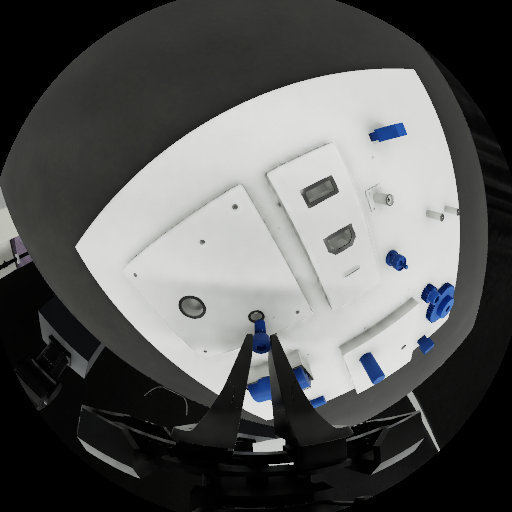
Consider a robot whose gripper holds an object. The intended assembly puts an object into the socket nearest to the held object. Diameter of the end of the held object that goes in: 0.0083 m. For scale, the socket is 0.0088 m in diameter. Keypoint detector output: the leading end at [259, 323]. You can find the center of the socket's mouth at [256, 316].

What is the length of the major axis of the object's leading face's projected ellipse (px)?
11

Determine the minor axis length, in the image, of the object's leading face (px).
9

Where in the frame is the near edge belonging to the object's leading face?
[259, 318]

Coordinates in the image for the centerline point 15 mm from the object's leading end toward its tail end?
[260, 334]

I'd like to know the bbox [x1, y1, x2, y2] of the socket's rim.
[250, 312, 262, 321]

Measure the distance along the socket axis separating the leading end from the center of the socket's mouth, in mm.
0.8

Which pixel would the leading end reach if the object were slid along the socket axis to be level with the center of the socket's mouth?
[259, 322]

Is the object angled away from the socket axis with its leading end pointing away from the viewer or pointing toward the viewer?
Away

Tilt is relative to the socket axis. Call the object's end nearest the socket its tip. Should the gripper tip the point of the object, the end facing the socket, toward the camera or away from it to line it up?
Toward the camera

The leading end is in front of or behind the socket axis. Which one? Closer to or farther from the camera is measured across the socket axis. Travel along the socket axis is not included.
Behind
